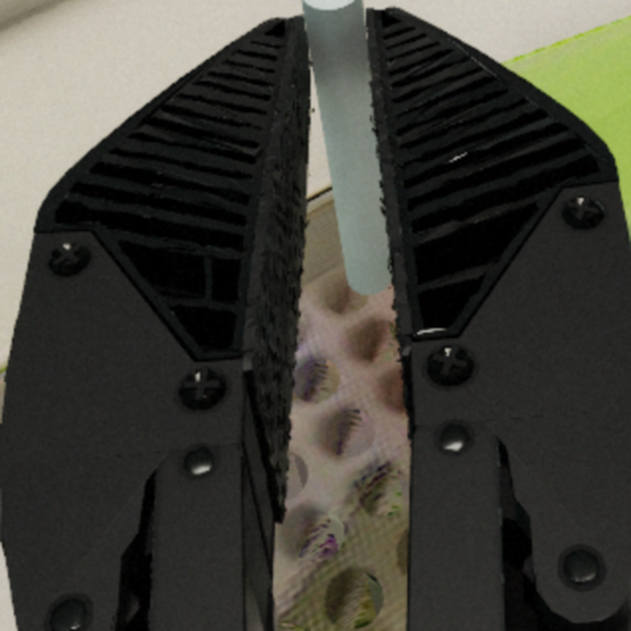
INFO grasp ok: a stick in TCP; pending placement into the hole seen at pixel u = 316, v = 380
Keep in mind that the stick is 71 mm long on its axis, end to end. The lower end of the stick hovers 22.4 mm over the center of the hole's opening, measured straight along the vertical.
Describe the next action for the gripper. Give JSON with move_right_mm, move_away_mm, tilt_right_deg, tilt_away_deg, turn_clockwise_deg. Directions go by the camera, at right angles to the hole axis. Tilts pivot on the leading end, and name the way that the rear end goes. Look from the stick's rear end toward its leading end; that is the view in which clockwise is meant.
{"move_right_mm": -13.0, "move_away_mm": -3.2, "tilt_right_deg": -2, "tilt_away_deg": 1, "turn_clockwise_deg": 0}

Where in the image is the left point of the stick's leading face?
(347, 282)

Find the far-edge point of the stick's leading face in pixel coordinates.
(365, 258)

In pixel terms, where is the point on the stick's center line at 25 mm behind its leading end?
(357, 188)

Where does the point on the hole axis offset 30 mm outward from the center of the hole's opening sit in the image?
(292, 285)

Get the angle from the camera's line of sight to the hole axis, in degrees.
31

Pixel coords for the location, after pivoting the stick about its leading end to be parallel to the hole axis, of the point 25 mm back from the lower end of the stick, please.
(353, 187)

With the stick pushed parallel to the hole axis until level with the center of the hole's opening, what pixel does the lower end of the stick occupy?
(382, 347)

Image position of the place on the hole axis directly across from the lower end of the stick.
(299, 311)

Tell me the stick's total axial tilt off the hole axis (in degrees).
2
